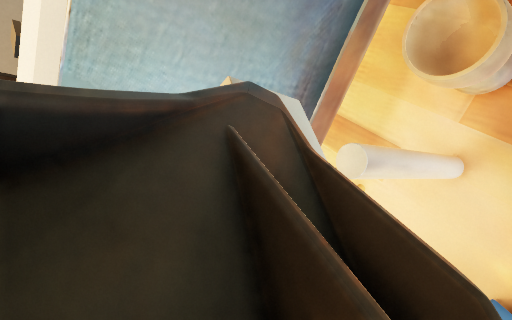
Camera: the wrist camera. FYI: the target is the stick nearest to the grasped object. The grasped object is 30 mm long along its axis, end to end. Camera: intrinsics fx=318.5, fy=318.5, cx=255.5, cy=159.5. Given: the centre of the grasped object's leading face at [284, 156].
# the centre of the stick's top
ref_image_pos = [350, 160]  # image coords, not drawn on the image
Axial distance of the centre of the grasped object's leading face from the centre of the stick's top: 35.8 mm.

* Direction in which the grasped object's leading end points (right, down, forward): [0.73, 0.10, 0.67]
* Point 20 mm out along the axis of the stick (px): [320, 158]
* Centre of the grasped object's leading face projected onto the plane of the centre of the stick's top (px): [344, 160]

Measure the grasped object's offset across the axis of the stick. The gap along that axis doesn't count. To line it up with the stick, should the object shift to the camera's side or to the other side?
the camera's side

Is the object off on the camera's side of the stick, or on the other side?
the other side

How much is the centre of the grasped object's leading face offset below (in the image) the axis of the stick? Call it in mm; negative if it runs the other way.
0.0

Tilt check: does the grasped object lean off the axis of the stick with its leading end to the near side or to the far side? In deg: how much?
1° to the far side

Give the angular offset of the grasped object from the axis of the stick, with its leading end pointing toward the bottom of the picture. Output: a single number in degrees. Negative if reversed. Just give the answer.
3
